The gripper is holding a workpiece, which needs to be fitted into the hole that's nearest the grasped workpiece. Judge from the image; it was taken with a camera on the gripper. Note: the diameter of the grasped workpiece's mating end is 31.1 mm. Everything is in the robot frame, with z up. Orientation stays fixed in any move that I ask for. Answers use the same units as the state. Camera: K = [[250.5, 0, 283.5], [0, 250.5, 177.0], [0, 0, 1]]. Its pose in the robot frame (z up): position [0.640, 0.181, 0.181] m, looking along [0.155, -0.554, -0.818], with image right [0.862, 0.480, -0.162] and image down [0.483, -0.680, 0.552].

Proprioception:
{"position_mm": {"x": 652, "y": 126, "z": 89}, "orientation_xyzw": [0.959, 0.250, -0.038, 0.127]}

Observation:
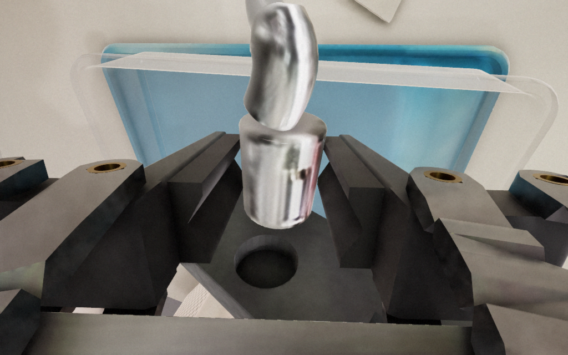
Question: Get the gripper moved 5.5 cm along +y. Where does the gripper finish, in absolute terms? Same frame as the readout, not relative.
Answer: {"x": 652, "y": 181, "z": 89}

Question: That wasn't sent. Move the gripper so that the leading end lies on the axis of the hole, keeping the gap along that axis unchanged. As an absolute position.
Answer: {"x": 649, "y": 125, "z": 95}
